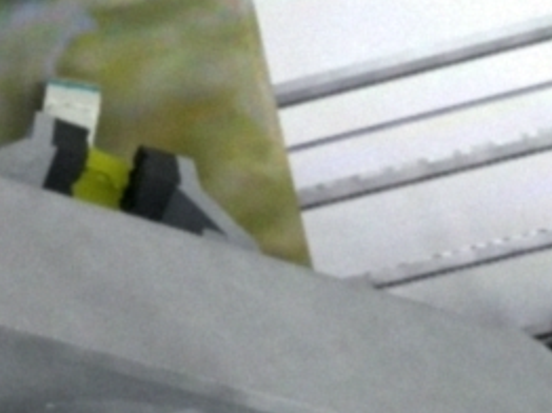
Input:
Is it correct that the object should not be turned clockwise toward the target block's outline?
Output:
Yes
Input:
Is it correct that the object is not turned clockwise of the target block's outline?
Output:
No
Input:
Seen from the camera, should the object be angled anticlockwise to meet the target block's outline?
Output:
Yes
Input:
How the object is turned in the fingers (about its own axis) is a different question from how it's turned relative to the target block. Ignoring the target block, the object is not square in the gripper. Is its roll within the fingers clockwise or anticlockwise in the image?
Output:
Clockwise
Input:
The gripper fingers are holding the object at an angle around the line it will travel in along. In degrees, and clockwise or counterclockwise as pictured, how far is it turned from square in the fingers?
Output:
8 degrees, clockwise
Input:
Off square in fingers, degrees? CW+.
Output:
+8°
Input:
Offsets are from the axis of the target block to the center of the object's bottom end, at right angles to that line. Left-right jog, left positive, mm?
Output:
8 mm
